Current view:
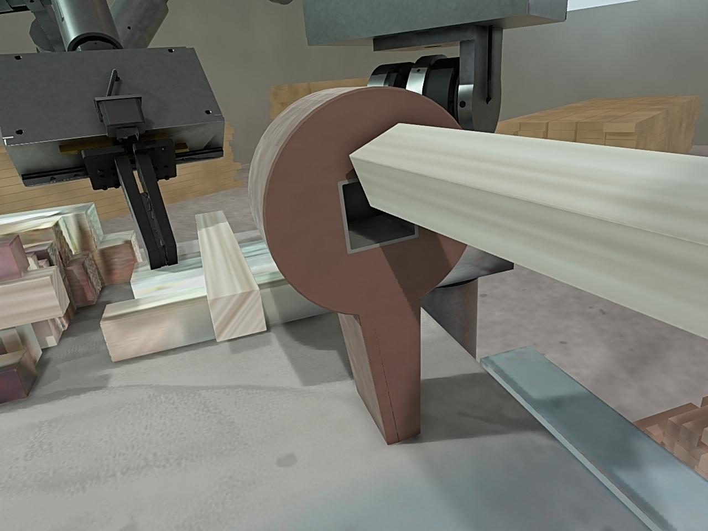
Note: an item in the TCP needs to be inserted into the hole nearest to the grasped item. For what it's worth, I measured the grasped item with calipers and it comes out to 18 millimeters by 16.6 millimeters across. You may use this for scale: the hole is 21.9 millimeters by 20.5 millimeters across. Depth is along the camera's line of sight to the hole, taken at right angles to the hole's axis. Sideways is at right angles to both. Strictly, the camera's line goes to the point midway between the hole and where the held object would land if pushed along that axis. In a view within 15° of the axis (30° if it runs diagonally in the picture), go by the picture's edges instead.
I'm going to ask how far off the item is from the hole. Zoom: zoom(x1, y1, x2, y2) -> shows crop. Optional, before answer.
zoom(290, 0, 600, 310)
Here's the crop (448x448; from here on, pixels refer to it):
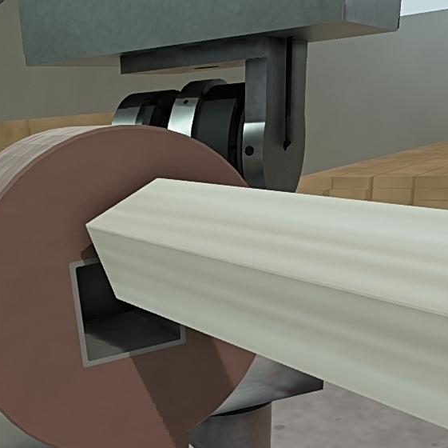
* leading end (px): [136, 239]
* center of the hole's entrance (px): [130, 305]
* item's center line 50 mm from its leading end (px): [344, 290]
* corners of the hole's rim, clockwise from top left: [75, 267], [173, 247], [180, 339], [88, 361]
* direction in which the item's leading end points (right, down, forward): [-0.50, -0.31, 0.80]
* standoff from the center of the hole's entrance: 6.4 mm
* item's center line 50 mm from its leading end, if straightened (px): [284, 293]
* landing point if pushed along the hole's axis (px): [124, 234]
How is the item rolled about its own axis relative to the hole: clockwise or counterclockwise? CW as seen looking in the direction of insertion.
counterclockwise
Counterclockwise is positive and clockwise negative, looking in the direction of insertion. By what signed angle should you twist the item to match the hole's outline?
-18°
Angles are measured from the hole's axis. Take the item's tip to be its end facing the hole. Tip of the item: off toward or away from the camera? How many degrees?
Toward, 11°
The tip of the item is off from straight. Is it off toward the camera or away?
toward
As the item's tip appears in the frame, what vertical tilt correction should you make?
Tip tilted up
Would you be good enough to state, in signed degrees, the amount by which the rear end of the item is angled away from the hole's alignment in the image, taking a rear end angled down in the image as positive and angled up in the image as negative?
-5°
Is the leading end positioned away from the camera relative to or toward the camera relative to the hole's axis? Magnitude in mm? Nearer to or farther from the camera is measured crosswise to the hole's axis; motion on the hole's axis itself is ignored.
toward, 8.2 mm
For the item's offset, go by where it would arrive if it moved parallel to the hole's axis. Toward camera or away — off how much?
8.2 mm toward the camera.
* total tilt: 12°
